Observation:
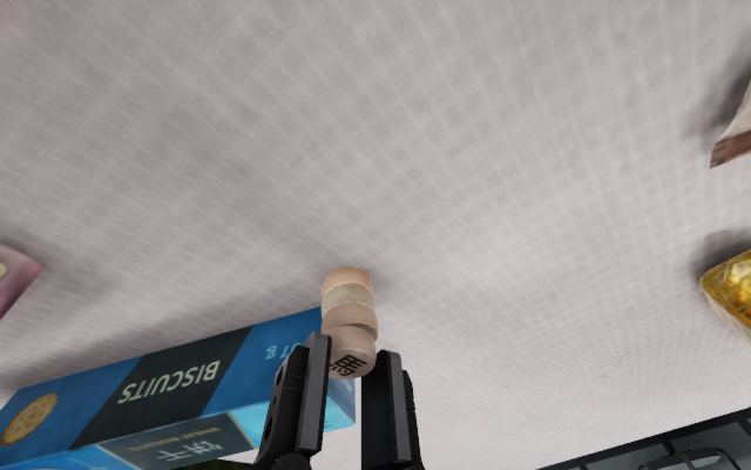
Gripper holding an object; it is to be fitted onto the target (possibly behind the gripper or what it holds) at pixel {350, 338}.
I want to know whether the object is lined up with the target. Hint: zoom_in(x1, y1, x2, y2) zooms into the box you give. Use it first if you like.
zoom_in(270, 280, 400, 410)
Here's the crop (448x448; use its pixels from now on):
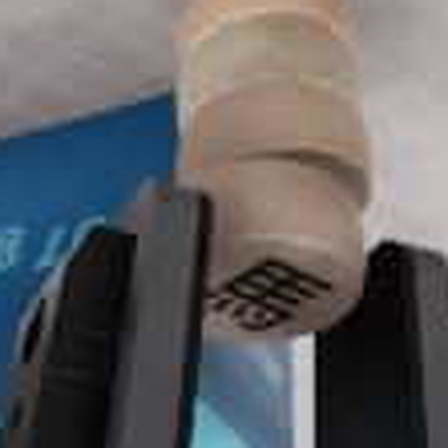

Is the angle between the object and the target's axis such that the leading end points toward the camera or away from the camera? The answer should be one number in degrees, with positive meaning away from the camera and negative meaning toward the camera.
2

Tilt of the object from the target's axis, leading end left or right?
right

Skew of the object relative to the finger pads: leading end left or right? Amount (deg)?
0°

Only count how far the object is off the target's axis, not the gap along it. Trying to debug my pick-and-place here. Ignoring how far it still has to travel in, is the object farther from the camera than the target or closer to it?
Closer

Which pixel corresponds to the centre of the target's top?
(277, 203)

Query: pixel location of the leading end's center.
(260, 214)

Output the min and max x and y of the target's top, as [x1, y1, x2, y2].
[180, 147, 373, 253]

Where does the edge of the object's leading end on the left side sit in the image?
(160, 217)

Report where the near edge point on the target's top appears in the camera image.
(275, 148)

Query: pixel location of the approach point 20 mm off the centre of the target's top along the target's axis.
(287, 364)

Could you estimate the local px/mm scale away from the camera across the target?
4.3

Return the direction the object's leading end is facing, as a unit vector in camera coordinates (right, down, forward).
[-0.06, -0.63, 0.78]

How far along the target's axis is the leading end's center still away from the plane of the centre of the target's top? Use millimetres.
2.2 mm

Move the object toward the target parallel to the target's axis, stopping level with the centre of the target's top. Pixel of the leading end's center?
(260, 198)

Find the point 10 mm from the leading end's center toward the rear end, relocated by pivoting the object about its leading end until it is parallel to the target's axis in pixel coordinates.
(264, 292)
